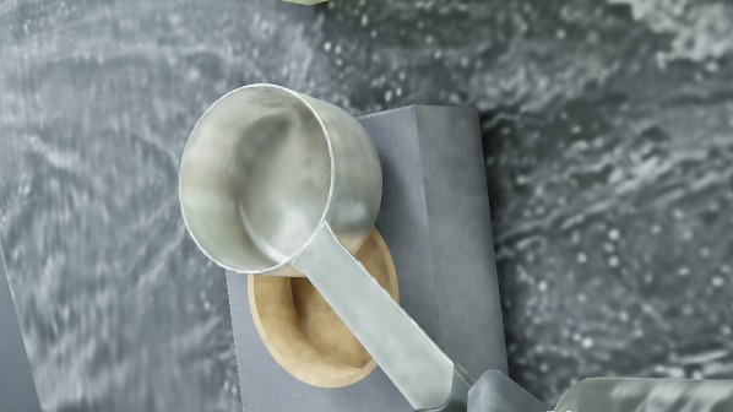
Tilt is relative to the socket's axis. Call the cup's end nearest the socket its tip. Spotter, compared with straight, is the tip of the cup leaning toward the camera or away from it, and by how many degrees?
Away from the camera, 8°

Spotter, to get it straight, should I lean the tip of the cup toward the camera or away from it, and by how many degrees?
Toward the camera, 8°

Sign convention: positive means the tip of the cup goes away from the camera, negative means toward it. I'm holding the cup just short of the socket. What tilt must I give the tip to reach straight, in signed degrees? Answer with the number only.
-8

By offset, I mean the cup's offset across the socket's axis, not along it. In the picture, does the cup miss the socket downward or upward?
It misses upward in the picture.

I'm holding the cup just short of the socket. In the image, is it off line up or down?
up

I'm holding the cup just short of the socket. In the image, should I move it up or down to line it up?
down

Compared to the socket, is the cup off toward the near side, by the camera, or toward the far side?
Toward the near side, 8.9 mm.

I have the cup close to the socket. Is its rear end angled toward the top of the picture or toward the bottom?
Top
